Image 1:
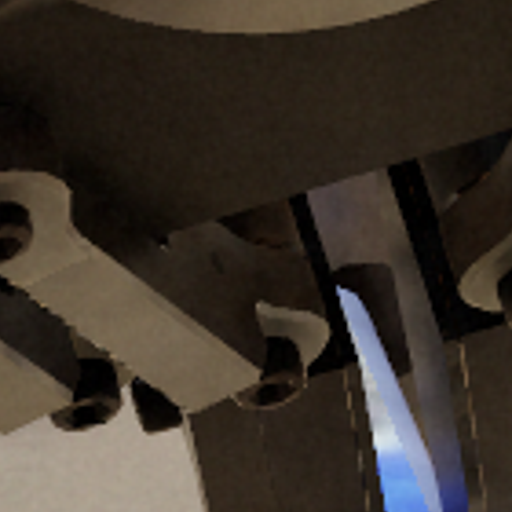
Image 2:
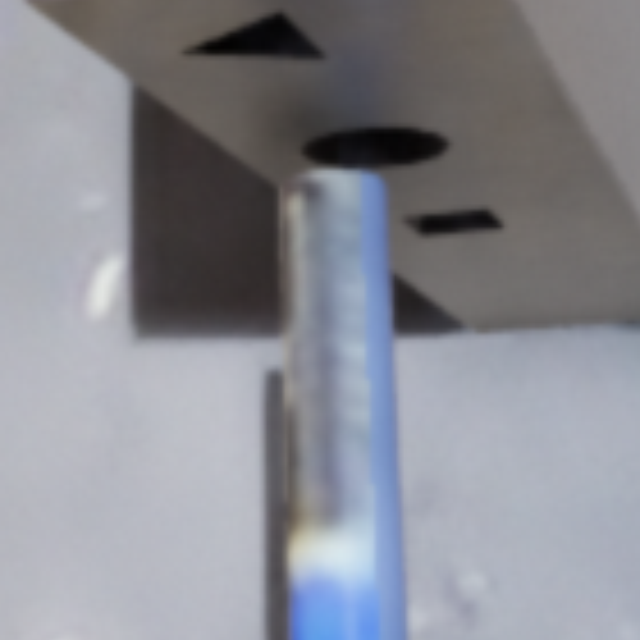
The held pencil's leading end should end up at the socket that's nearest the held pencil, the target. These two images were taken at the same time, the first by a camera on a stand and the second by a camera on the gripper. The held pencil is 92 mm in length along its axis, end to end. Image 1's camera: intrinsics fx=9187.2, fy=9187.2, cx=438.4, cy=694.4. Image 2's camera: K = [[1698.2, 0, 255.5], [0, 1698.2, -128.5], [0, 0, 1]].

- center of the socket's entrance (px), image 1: (359, 328)
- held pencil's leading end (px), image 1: (318, 331)
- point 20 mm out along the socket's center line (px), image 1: (413, 456)
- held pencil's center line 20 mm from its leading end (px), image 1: (365, 443)
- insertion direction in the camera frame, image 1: [-0.22, -0.53, 0.82]
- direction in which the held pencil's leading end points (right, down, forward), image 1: [-0.19, -0.47, 0.86]
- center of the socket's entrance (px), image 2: (375, 148)
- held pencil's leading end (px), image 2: (332, 187)
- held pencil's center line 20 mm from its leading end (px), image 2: (342, 450)
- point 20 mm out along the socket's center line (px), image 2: (389, 403)
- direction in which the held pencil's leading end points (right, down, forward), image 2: [-0.01, -0.87, 0.49]
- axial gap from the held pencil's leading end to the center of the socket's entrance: 3.8 mm
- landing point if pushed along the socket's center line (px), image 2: (330, 139)
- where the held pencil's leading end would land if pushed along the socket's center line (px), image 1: (309, 307)

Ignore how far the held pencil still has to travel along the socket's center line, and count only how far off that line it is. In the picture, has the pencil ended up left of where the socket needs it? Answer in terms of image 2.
Yes

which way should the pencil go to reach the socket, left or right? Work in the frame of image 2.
right

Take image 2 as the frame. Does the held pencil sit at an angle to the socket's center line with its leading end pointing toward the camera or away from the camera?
away

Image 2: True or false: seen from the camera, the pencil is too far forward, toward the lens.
True

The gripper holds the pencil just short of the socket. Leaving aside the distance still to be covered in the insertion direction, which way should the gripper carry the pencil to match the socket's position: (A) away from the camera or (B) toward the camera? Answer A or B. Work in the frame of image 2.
A

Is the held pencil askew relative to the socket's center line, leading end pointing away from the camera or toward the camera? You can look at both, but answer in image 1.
away

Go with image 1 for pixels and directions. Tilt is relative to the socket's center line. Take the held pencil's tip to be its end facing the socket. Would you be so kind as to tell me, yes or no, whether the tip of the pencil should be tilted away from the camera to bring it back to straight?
No
